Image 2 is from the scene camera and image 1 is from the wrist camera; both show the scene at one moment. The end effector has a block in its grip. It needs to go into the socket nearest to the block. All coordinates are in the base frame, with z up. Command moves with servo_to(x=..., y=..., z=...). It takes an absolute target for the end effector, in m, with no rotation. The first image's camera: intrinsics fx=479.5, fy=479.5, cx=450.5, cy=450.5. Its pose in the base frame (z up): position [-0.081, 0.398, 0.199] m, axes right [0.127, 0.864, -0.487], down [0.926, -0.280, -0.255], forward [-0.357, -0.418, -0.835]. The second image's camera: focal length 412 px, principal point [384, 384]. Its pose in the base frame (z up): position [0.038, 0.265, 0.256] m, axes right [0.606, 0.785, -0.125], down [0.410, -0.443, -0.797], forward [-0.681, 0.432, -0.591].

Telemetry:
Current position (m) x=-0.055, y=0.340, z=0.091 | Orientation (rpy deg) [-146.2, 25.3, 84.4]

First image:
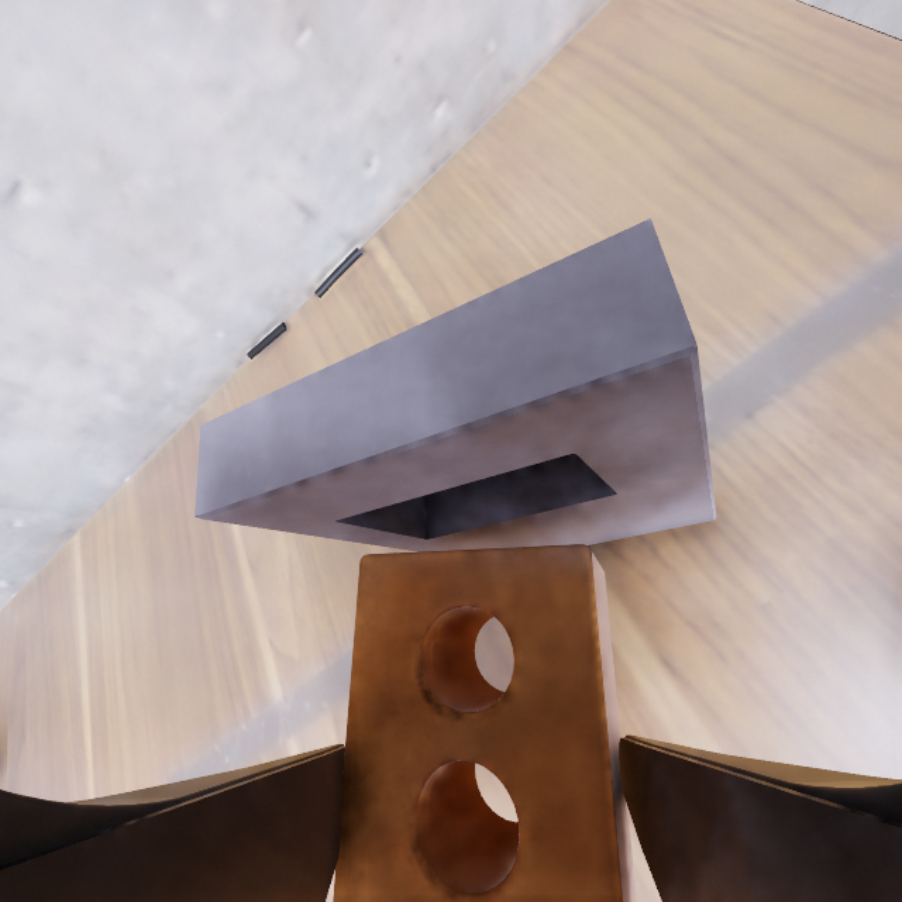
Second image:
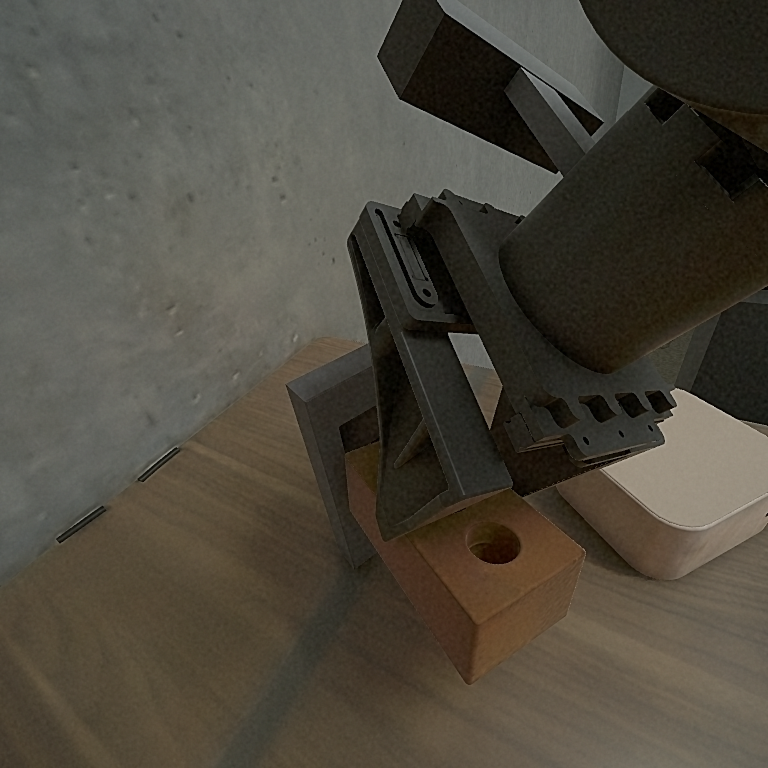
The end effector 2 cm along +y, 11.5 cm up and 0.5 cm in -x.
servo_to(x=-0.060, y=0.360, z=0.206)
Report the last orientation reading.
[-146.2, 25.3, 84.4]
